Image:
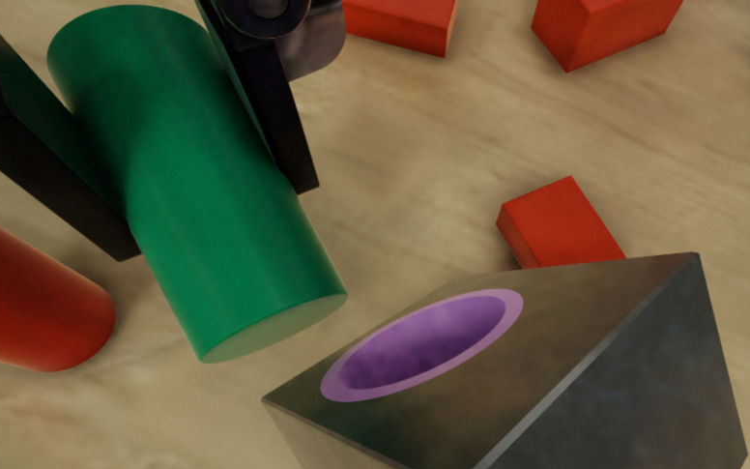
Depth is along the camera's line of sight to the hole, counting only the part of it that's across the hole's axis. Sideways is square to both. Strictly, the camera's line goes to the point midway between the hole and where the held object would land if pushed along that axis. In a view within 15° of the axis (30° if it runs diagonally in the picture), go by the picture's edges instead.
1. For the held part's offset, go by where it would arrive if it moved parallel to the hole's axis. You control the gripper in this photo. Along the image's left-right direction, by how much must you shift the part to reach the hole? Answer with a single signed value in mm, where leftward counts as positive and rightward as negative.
-22.0 mm

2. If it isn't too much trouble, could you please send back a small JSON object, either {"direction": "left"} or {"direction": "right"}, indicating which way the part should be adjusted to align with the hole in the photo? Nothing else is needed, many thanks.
{"direction": "right"}

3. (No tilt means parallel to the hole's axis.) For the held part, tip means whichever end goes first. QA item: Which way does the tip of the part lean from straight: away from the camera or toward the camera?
The tip leans 20° toward the camera.

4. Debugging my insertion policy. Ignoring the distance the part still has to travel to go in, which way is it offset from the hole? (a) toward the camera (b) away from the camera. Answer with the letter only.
b

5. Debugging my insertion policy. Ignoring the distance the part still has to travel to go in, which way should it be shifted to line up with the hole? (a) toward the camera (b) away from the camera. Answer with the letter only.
a

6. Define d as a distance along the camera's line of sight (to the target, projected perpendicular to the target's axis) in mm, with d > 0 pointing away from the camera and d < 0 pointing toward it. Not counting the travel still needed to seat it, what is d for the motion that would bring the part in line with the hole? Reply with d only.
-16.9
